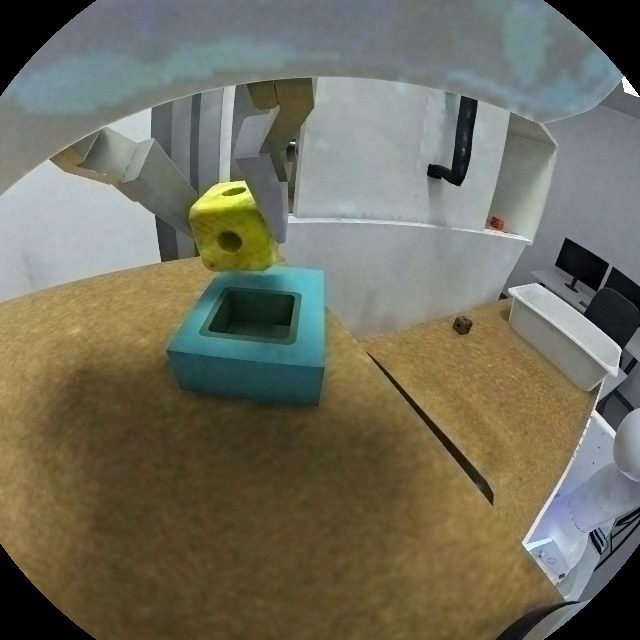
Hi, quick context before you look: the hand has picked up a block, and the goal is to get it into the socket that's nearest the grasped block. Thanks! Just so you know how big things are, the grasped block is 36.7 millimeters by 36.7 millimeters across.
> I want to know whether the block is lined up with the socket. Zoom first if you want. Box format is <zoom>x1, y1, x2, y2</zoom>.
<zoom>90, 100, 370, 380</zoom>
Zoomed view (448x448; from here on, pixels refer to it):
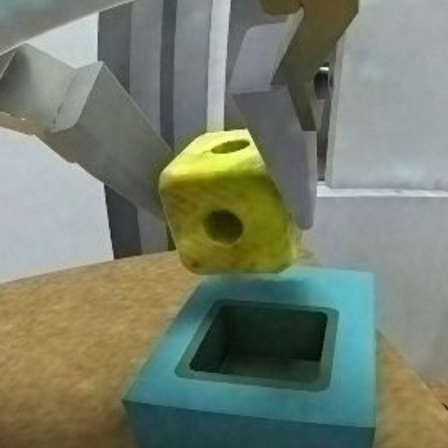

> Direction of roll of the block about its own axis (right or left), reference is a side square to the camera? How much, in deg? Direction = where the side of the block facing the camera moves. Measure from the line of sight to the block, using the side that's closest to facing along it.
21 degrees left

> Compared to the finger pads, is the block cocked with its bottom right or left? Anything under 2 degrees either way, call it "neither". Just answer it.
neither

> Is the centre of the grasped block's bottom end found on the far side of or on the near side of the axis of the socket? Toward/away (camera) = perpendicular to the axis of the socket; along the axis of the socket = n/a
Far side

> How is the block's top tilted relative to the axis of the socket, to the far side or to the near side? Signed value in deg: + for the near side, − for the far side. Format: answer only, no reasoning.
10

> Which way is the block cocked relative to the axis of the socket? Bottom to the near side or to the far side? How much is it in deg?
10 degrees to the far side

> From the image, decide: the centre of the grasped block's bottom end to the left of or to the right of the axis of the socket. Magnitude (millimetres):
3.4 mm left

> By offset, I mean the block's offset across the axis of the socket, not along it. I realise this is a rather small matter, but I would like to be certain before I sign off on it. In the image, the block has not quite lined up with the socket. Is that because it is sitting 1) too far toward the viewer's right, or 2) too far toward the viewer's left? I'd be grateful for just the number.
2

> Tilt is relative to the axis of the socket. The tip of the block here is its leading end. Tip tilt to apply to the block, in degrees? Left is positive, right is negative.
+9°

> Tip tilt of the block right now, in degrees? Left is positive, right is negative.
-9°

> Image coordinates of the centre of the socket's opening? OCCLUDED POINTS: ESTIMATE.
[263, 338]

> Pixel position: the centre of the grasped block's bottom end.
[249, 245]

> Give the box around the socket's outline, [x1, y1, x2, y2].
[186, 304, 328, 383]

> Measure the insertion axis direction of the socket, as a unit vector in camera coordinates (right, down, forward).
[-0.10, 0.81, 0.58]

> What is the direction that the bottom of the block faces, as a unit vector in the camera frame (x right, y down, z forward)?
[0.01, 0.68, 0.74]

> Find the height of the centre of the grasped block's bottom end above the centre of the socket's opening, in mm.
21.7

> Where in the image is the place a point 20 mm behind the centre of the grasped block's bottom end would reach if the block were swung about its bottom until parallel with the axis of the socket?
[249, 189]

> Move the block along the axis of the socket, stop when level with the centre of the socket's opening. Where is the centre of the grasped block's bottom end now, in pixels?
[251, 301]
